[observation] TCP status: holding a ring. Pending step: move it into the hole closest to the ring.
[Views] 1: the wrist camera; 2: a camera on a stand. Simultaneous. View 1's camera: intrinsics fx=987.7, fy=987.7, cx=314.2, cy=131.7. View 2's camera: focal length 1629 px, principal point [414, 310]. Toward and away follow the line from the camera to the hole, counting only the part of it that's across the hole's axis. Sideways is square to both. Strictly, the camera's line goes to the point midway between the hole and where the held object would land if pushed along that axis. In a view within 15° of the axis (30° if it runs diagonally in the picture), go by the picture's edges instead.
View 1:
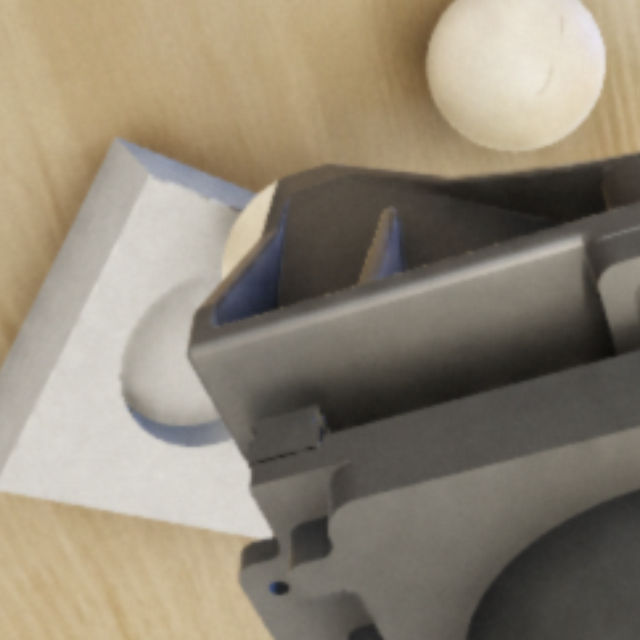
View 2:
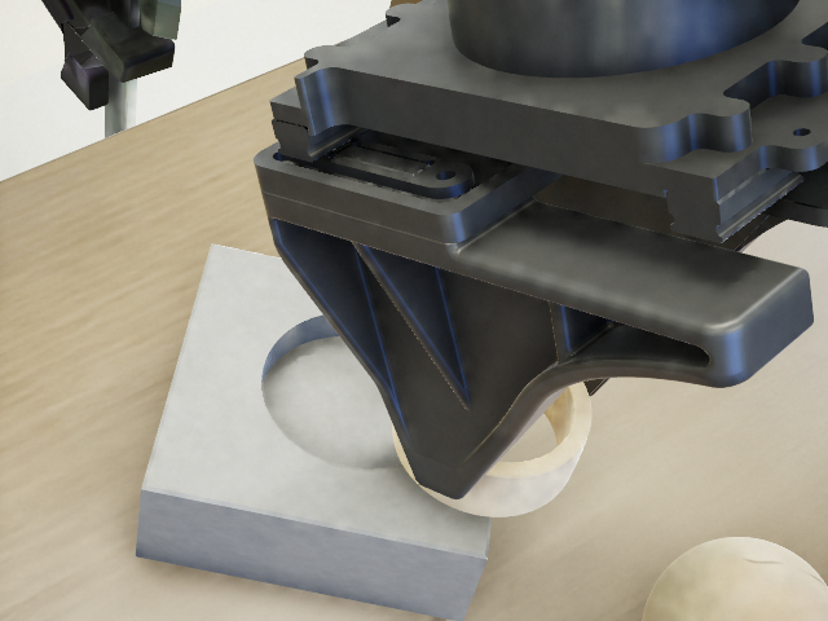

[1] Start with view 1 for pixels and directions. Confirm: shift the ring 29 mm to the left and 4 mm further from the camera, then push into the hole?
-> Yes. It's already straight, so go ahead.
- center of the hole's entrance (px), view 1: [217, 359]
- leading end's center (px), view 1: [308, 256]
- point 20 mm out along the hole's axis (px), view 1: [252, 406]
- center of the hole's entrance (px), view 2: [359, 387]
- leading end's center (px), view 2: [483, 439]
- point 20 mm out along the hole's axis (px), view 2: [373, 330]
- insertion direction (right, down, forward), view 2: [-0.17, 0.64, 0.75]
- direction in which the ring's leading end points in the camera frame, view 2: [-0.18, 0.65, 0.74]
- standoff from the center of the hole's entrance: 1 mm
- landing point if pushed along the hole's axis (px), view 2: [482, 442]
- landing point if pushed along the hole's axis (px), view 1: [305, 254]
